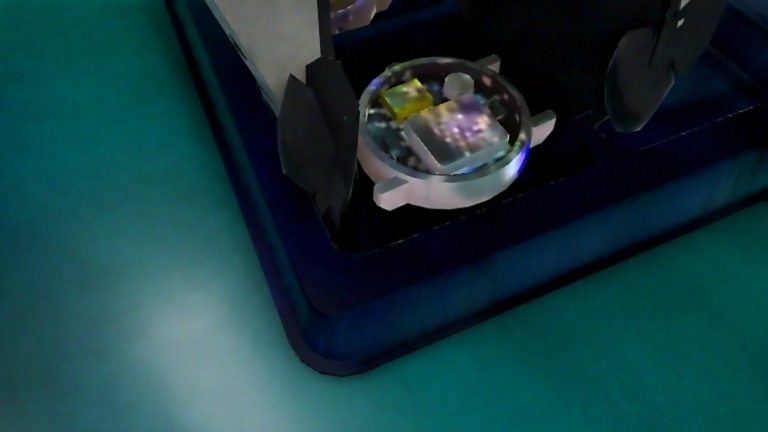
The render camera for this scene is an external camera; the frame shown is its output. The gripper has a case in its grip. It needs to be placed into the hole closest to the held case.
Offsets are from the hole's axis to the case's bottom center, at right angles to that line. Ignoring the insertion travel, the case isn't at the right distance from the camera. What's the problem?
It's too close to the camera.
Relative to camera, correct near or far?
Far
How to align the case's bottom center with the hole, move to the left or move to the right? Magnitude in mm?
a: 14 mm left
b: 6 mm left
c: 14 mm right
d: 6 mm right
b
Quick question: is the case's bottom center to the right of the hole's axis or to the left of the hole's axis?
Right
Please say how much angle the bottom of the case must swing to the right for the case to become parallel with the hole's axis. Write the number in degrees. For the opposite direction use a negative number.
+1
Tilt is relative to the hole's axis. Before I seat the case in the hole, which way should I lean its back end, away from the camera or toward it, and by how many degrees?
Away from the camera, by 2 degrees.
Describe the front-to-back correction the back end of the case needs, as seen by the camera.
Leaning away from the camera
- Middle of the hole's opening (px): [414, 112]
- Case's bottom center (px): [439, 145]
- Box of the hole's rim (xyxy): [251, 8, 604, 262]
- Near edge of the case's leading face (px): [437, 213]
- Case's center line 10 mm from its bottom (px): [443, 113]
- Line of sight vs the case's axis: 42°
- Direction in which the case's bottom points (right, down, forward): [0.01, 0.57, 0.82]
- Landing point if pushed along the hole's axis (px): [439, 152]
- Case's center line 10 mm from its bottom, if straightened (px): [442, 112]
